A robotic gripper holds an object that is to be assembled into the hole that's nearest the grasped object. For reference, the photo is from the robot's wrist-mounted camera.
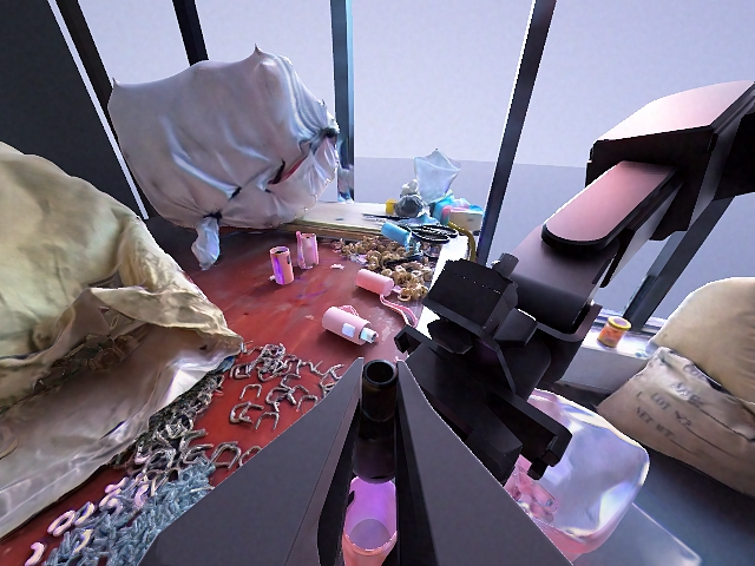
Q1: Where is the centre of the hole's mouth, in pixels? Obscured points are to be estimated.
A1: (370, 508)
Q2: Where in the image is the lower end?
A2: (376, 451)
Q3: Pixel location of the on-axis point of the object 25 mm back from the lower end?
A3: (377, 418)
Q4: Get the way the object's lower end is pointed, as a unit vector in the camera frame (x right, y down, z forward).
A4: [-0.03, 0.88, 0.47]
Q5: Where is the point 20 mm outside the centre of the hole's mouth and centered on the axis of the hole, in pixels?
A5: (371, 489)
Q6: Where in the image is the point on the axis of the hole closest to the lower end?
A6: (371, 484)
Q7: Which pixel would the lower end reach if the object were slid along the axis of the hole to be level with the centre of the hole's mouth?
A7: (375, 477)
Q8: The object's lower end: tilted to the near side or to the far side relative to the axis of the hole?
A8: Near side
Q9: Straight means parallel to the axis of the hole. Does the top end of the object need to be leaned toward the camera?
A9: Yes
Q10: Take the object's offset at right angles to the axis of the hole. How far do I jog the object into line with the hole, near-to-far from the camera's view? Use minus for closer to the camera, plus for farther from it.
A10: -13 mm
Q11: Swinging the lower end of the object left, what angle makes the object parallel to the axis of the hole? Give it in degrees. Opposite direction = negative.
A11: 0
